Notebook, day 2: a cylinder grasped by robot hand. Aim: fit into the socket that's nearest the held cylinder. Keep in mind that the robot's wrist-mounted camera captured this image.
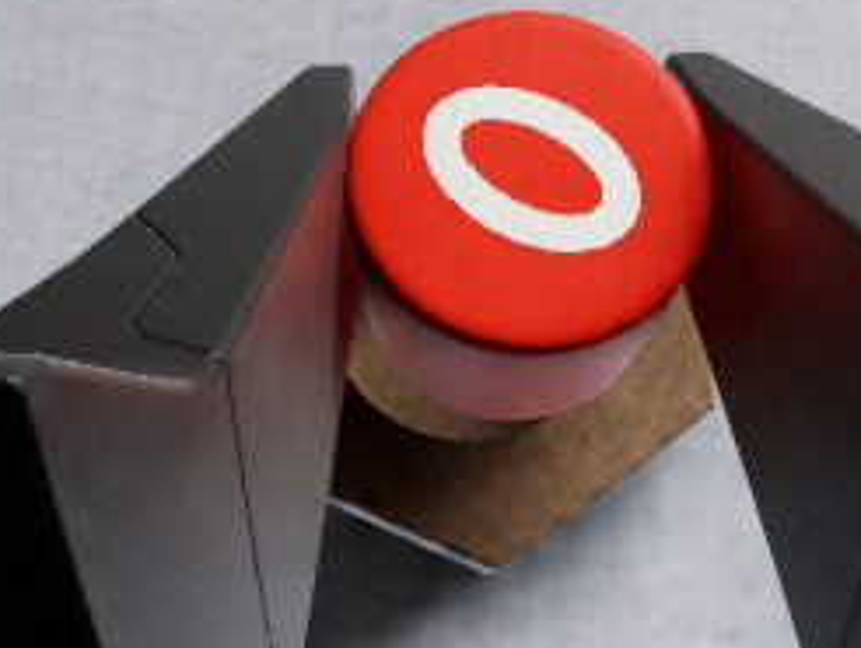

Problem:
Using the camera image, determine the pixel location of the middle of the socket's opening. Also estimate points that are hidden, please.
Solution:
[469, 302]
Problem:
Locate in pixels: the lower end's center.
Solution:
[510, 279]
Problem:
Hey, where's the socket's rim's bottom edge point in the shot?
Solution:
[471, 441]
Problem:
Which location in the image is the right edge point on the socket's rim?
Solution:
[608, 298]
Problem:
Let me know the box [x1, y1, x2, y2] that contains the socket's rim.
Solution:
[328, 171, 608, 440]
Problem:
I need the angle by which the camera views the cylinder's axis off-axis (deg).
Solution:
17
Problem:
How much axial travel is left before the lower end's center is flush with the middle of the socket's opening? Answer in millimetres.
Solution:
Can't tell exactly when looking along the axis: probably 9 to 23 mm. A side view would settle it.
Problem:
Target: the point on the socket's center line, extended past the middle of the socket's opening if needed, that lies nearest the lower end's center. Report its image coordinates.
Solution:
[472, 274]
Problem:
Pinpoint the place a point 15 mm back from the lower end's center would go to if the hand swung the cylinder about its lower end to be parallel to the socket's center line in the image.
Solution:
[520, 235]
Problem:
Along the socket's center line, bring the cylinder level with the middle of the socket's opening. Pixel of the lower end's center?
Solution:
[503, 307]
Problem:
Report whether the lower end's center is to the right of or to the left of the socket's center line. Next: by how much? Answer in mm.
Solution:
3.7 mm right
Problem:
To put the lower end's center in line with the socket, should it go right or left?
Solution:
Left
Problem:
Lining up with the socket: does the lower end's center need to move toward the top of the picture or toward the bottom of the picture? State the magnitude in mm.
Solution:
0.6 mm up
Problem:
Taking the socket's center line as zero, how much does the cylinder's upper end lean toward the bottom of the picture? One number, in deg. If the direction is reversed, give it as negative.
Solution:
-2
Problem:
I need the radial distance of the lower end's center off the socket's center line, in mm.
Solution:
3.7
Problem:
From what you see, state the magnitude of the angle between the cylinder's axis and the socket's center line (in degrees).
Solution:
2
